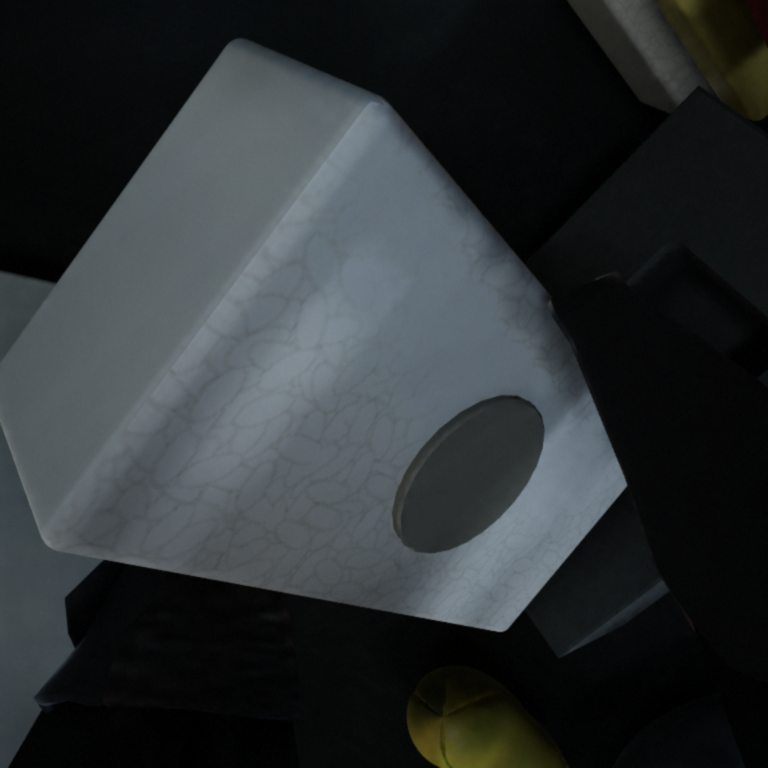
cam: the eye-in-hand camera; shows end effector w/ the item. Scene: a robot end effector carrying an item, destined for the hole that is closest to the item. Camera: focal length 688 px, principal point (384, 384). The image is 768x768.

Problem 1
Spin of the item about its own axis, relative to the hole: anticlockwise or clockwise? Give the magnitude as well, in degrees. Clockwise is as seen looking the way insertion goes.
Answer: 13° anticlockwise
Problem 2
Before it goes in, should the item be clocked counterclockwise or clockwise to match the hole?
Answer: clockwise
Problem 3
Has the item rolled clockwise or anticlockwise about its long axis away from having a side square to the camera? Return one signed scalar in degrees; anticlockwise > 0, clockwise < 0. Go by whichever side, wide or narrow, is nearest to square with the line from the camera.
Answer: -10
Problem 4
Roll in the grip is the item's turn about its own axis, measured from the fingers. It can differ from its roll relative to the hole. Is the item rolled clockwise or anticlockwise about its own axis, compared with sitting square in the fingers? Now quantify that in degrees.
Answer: 34° anticlockwise
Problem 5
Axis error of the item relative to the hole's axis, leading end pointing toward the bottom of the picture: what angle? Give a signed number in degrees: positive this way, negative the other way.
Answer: 11
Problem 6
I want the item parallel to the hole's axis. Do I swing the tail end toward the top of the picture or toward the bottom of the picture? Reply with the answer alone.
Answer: down
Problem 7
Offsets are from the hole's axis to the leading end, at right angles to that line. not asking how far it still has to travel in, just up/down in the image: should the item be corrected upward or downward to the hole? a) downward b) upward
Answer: b
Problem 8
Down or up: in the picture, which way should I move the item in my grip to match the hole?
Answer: up
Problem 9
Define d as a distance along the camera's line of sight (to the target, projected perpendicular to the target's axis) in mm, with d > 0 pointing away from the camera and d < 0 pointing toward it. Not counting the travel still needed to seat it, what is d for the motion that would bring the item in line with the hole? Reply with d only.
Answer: -7.6
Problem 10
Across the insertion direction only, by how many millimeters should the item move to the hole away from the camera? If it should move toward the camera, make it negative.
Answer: -7.6 mm
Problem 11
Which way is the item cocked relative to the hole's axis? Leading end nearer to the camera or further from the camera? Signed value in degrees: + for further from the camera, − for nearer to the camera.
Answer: -5
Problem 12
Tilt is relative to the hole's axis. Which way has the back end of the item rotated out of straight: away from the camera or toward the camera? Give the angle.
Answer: Away from the camera, 5°
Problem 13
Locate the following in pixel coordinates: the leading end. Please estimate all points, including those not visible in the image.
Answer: (532, 490)
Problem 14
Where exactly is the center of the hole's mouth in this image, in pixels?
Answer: (629, 379)
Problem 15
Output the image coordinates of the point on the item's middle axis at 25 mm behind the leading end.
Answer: (451, 442)
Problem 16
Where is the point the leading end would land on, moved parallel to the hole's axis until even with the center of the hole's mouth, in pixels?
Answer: (546, 491)
